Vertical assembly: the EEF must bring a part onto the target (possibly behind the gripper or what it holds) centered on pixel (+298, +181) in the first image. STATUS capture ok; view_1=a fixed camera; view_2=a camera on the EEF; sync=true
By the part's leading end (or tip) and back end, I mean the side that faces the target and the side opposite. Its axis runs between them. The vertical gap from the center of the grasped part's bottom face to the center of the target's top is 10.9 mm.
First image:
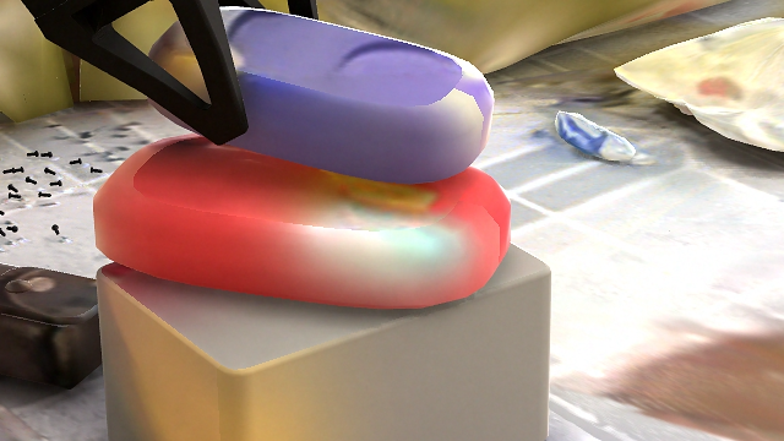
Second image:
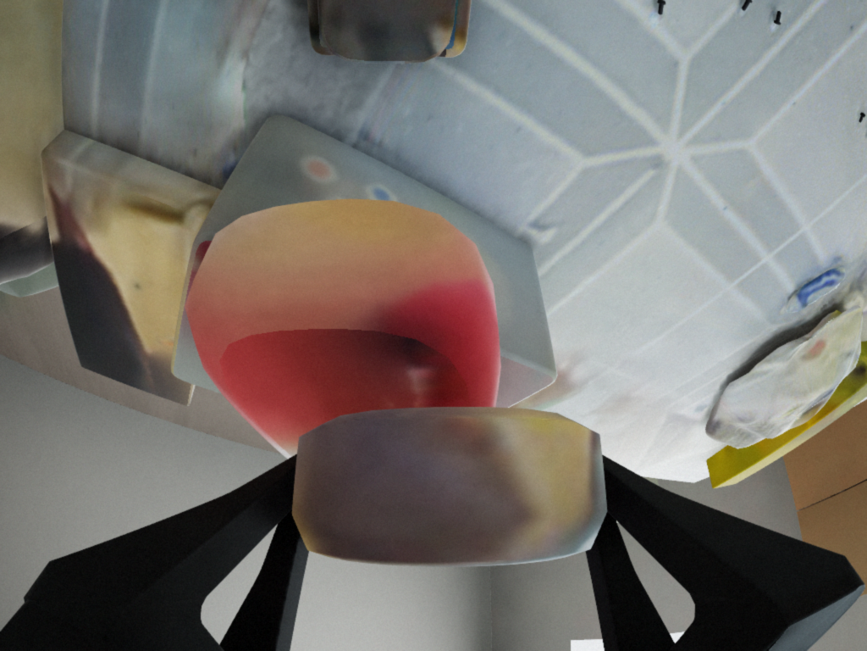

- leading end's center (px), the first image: [314, 125]
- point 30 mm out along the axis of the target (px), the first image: [295, 105]
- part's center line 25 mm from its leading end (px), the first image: [319, 64]
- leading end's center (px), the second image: [446, 464]
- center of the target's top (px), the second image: [363, 436]
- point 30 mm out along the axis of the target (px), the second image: [357, 524]
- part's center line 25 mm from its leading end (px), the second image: [446, 544]
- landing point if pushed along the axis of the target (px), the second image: [446, 432]
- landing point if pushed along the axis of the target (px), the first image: [314, 151]
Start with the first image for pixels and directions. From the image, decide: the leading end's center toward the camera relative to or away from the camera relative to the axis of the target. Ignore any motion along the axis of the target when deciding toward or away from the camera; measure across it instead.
away
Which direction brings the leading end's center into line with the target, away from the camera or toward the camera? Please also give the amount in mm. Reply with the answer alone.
toward, 27 mm
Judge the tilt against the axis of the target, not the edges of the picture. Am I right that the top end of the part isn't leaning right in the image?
No
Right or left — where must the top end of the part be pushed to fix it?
It must be pushed to the left.
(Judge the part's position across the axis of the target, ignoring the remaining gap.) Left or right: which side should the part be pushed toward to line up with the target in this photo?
left
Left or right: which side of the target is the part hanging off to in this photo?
right
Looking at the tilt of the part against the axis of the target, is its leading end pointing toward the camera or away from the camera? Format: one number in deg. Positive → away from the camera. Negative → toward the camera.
3.2
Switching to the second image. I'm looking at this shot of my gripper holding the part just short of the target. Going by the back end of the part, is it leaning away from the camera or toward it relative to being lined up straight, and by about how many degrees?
Away from the camera, 7.3°
